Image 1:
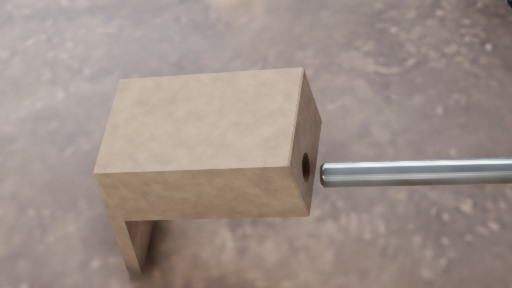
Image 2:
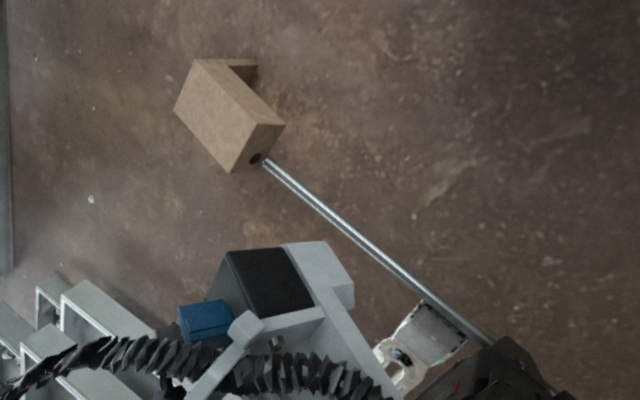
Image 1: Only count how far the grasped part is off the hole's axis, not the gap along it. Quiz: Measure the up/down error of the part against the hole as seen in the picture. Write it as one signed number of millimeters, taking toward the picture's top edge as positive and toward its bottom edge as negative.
-2.3 mm
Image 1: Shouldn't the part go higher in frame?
Yes
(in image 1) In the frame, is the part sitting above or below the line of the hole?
Below
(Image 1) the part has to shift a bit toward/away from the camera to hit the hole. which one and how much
toward, 4.7 mm
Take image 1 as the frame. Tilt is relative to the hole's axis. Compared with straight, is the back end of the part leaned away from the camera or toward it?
Away from the camera
